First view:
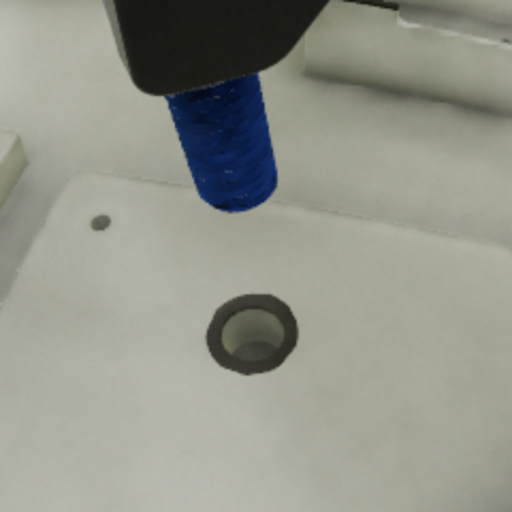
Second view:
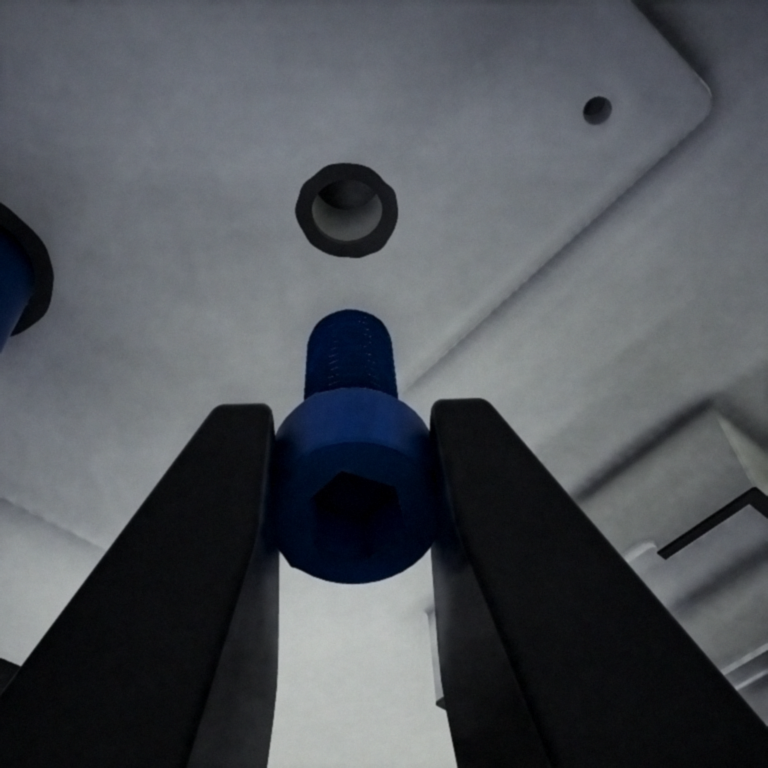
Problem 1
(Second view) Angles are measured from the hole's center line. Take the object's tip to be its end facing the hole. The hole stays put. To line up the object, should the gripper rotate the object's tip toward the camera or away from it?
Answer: Rotate the tip 8° toward the camera.
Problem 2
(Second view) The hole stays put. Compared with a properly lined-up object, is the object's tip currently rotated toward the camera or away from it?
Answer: The tip is rotated 8° away from the camera.
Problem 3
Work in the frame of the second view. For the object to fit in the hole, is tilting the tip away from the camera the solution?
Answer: No
